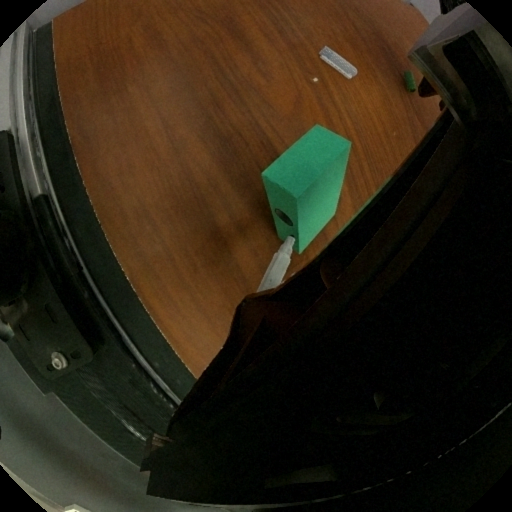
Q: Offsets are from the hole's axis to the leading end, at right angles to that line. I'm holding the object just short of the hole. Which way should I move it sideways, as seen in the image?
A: Left.
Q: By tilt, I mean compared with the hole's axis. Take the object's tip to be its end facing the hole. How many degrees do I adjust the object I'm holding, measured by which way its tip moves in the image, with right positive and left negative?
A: 16°
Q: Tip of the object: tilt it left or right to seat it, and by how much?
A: Right by 16°
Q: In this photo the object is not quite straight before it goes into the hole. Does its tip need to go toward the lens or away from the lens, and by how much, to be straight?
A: Toward the lens, 12°
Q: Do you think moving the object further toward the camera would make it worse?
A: No
